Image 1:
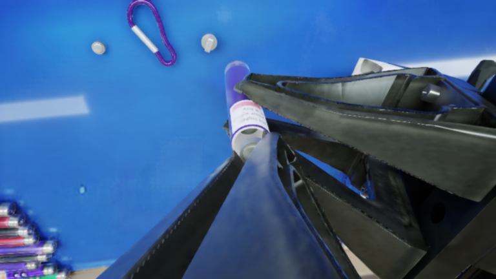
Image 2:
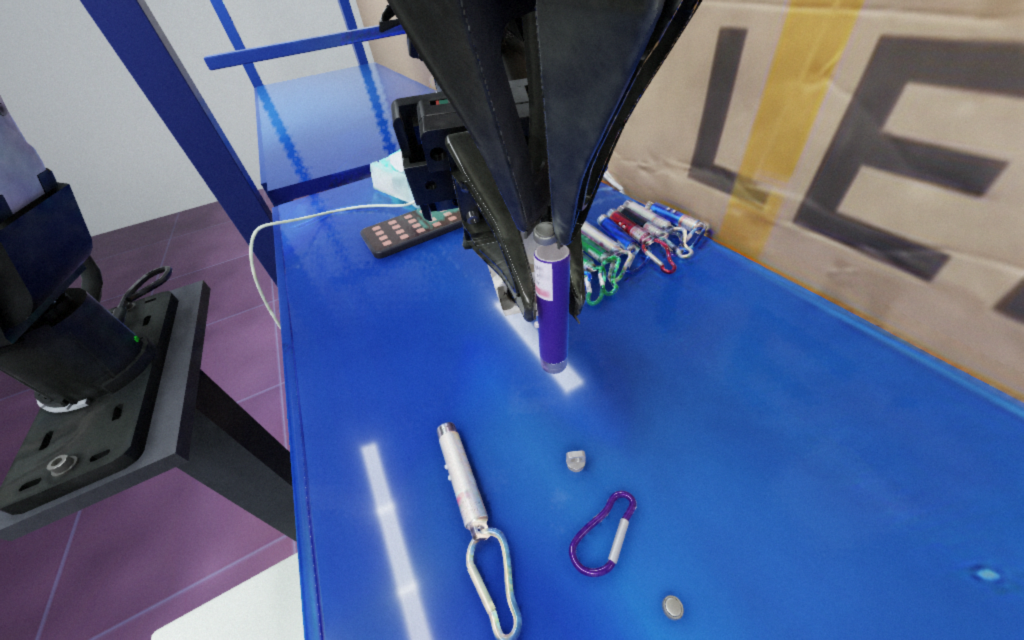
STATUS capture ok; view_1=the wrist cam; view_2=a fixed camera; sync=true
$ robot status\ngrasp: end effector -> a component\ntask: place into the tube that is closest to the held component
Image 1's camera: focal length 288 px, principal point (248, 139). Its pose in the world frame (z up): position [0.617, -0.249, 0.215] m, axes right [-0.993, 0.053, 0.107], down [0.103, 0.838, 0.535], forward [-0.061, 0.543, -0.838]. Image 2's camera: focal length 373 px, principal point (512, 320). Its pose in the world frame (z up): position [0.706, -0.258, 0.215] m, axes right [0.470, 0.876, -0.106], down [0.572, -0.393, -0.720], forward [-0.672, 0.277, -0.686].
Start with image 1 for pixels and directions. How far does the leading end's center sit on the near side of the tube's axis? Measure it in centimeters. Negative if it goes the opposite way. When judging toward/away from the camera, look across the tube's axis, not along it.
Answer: +0.2

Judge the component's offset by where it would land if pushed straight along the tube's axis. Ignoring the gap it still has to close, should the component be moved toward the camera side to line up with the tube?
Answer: No

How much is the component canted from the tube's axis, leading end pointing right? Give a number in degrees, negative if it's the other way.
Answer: +11

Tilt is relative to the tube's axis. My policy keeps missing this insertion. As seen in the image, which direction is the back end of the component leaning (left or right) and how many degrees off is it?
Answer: Left, 11 degrees
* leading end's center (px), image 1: (255, 150)
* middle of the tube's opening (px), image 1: (251, 142)
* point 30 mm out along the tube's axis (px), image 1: (266, 215)
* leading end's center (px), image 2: (546, 236)
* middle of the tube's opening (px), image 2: (551, 252)
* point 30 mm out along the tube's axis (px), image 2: (548, 166)
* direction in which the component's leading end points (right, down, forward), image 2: [0.09, 0.54, 0.84]
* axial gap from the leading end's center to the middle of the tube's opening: 0.6 cm
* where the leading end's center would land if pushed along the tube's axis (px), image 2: (546, 252)
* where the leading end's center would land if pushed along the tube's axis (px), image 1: (252, 138)
